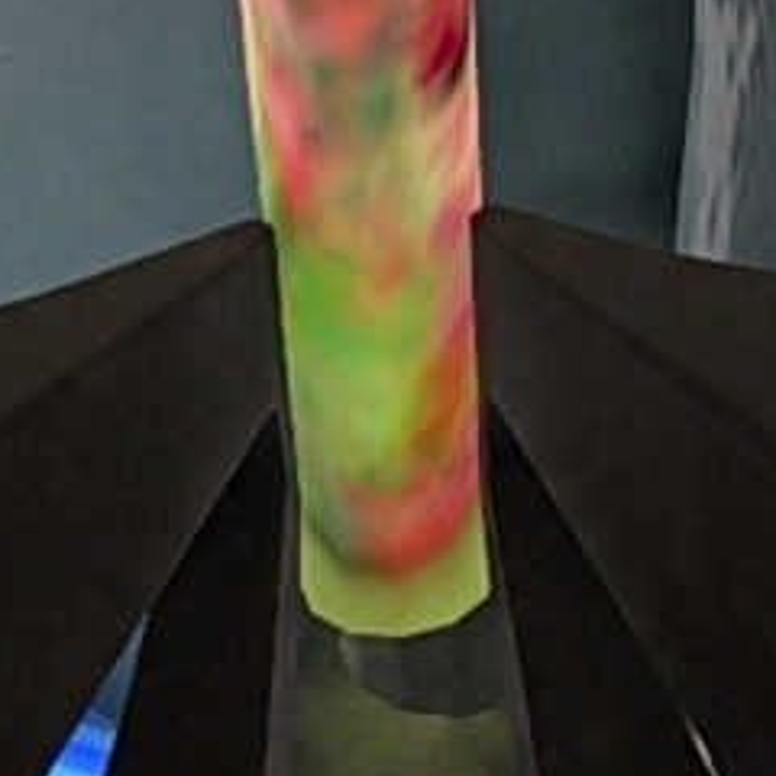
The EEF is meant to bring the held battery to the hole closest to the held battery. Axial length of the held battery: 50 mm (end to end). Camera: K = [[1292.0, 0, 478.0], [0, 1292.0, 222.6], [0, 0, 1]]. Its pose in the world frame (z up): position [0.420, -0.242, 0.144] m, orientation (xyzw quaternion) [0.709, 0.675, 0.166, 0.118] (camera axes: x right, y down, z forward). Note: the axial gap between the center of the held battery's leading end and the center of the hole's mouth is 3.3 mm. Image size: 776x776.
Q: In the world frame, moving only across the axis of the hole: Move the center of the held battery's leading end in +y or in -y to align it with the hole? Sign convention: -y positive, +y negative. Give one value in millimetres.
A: -3.7
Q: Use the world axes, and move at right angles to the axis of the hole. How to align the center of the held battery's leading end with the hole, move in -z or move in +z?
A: +z
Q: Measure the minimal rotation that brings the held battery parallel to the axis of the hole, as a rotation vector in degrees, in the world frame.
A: [0, 3, 0]
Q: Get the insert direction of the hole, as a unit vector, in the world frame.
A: [1.00, 0.00, 0.00]
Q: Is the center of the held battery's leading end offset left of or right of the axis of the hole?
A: Left
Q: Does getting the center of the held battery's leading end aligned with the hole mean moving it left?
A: No
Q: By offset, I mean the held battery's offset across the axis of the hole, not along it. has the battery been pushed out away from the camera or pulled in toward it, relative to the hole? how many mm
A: pushed out away from the camera, 1.6 mm
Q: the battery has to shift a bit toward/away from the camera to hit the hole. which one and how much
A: toward, 1.6 mm
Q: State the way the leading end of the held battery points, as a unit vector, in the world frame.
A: [1.00, 0.00, 0.05]
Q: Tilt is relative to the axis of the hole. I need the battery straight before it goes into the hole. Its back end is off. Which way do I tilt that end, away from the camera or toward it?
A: Toward the camera.
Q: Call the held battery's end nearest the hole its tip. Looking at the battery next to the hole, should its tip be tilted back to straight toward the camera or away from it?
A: Its tip should be tilted back away from the camera.
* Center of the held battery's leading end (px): (399, 585)
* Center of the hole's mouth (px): (453, 632)
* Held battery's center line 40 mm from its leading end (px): (359, 36)
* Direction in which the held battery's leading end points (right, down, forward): [0.04, 0.94, 0.35]
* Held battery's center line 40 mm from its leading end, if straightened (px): (359, 43)
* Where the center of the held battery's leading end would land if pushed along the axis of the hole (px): (401, 622)
